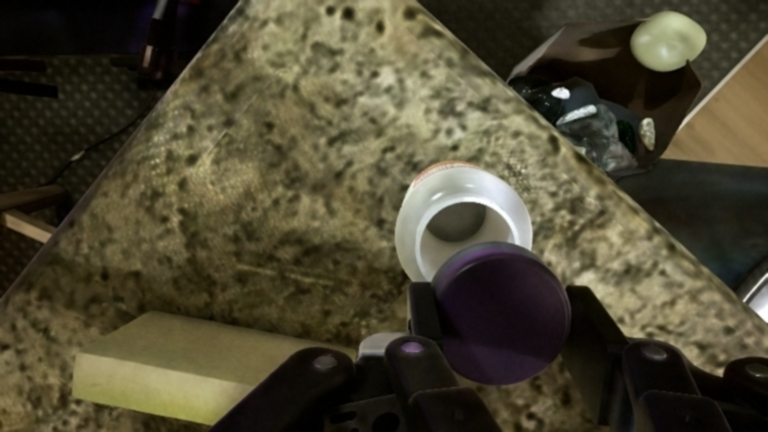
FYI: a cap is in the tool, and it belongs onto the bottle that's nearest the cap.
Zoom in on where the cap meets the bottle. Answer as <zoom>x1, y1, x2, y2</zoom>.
<zoom>310, 90, 650, 430</zoom>
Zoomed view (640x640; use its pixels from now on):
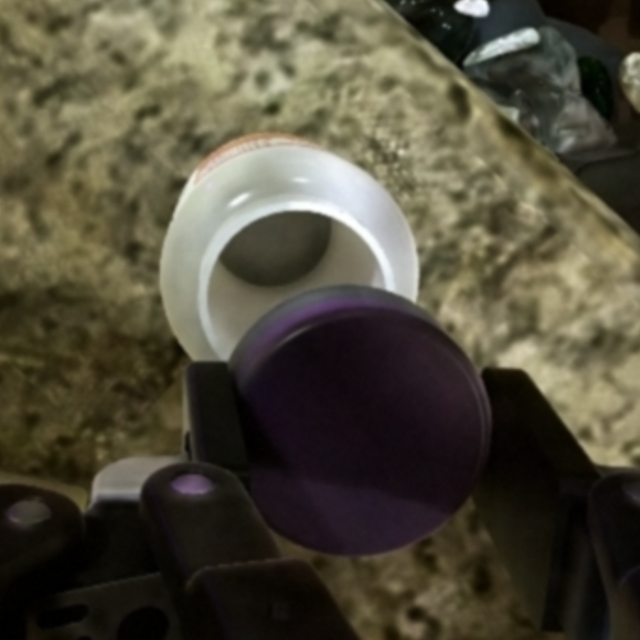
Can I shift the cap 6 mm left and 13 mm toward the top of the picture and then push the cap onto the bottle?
Not yet. Tilt the cap's tail end 4° left and 5° toward the top of the picture, pivoting on its leading end. Then make that move, and guide it straight on.
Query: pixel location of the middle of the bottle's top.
(296, 298)
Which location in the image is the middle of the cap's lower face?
(342, 404)
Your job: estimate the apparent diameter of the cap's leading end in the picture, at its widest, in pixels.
251 px
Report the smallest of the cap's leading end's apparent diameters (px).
232 px
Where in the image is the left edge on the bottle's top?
(197, 297)
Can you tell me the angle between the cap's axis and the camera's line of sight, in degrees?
24°
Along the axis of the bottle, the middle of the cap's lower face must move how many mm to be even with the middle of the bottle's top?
Can't tell exactly from nearly end-on: probably 3 to 23 mm. A side view would settle it.
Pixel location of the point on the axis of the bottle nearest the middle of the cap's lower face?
(304, 321)
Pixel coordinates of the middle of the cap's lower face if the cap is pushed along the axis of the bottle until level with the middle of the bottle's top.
(330, 373)
